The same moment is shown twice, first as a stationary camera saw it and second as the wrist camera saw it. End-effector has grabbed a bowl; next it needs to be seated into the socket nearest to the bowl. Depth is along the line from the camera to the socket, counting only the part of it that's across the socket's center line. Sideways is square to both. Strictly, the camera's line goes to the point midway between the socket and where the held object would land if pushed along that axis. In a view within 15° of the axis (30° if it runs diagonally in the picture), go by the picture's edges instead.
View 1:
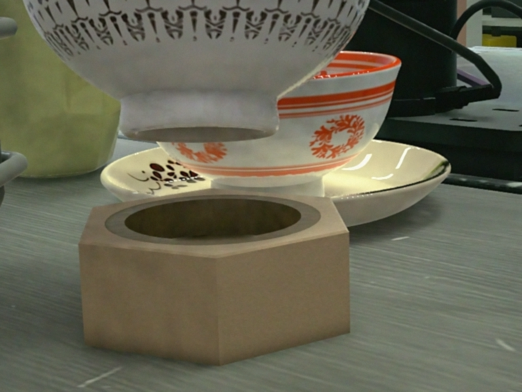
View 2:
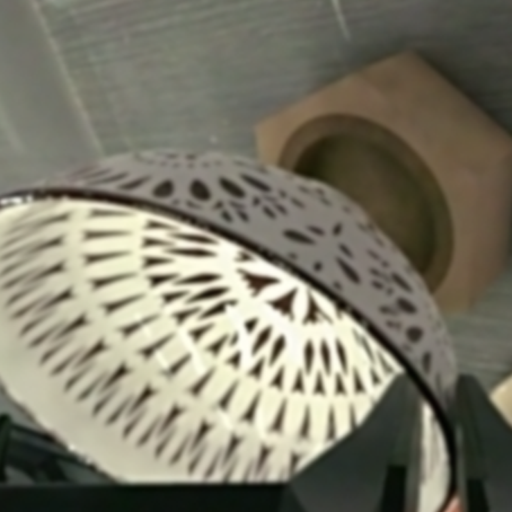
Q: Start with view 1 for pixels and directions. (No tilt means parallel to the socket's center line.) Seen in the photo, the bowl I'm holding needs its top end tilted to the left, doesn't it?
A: Yes

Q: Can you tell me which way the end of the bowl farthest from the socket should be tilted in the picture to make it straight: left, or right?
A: Left

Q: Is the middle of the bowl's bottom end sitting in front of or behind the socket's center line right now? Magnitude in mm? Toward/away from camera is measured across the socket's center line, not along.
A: 1 mm in front

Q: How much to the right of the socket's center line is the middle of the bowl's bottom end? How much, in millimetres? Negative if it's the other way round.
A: -3

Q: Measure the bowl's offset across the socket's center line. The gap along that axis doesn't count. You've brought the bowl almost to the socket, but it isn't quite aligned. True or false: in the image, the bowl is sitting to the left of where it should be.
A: True

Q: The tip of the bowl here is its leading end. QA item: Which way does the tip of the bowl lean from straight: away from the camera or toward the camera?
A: The tip leans 15° toward the camera.
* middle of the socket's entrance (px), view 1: (213, 217)
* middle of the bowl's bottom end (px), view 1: (199, 135)
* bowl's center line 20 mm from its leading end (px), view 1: (198, 70)
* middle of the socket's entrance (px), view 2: (360, 218)
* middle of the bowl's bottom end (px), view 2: (311, 246)
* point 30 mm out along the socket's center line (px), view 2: (301, 260)
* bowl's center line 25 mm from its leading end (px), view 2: (272, 305)
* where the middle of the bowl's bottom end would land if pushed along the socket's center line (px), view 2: (361, 210)
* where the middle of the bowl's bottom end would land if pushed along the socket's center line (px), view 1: (202, 218)

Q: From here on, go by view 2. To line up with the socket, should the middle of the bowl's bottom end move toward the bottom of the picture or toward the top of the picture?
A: down

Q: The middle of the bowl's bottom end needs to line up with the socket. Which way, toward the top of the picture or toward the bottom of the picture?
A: down

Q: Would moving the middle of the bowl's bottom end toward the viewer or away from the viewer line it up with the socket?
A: away
